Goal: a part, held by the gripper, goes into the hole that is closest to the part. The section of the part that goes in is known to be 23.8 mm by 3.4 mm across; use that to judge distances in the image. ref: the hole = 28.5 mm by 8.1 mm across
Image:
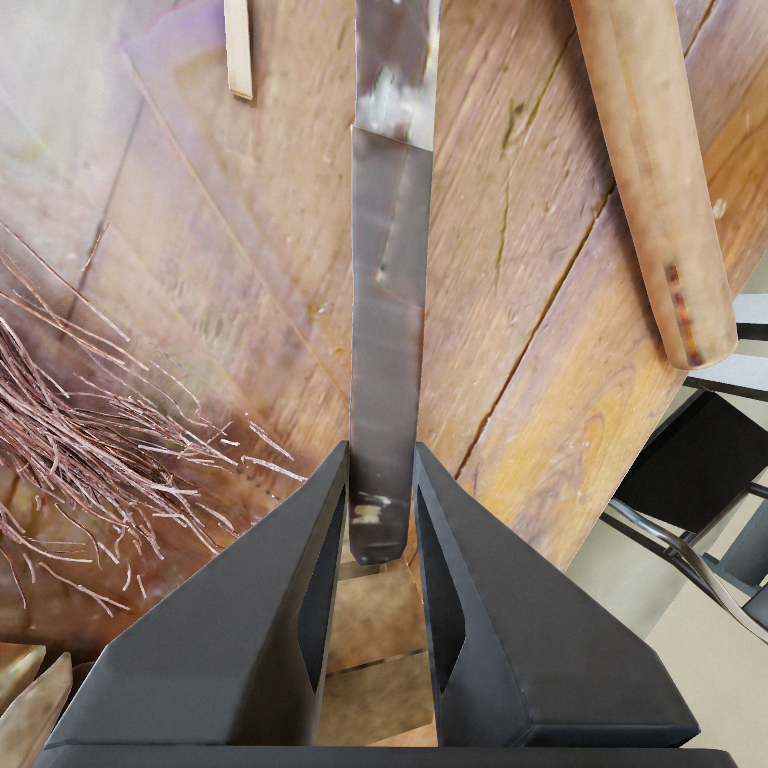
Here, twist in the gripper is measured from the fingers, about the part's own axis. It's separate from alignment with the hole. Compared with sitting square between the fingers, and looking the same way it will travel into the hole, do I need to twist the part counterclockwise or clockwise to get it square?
clockwise
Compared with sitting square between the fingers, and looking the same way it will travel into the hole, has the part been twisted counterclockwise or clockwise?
counterclockwise
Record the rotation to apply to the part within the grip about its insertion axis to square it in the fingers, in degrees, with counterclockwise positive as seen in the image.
-9.0°
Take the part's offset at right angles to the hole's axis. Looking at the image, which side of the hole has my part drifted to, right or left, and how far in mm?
Right, 10.0 mm
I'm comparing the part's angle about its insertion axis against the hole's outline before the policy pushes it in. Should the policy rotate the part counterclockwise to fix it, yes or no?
Yes.
